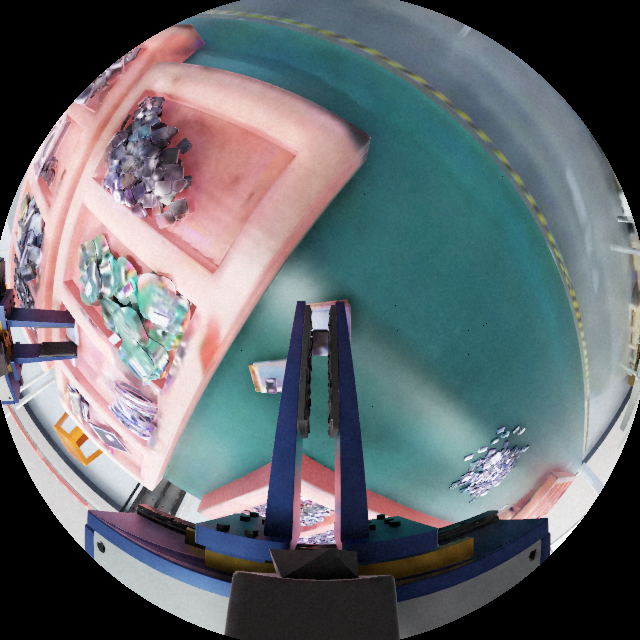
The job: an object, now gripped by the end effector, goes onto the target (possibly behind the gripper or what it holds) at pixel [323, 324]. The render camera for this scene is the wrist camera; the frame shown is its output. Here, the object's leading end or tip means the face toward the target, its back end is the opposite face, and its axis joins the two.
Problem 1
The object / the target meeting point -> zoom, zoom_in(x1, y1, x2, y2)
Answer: zoom_in(280, 270, 390, 380)
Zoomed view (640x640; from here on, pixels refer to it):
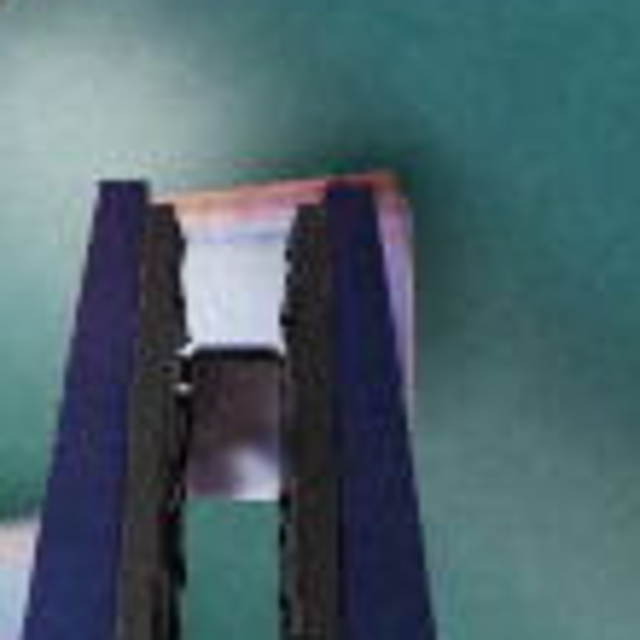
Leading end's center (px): [235, 417]
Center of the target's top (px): [254, 316]
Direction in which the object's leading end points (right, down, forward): [0.01, -0.29, 0.96]
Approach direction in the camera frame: [0.01, -0.28, 0.96]
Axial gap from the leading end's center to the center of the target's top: 43.7 mm
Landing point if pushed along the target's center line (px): [238, 279]
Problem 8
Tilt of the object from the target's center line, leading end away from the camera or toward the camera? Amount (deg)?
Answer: Hard to tell from this view: probably between 27° toward and 12° away. I'd look again from closer, or from another side.
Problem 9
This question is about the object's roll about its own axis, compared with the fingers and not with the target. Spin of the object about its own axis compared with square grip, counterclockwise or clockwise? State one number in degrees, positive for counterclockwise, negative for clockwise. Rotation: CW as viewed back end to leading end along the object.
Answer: 0
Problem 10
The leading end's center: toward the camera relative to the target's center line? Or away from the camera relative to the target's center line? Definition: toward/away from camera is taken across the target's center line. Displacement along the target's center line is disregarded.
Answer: Toward
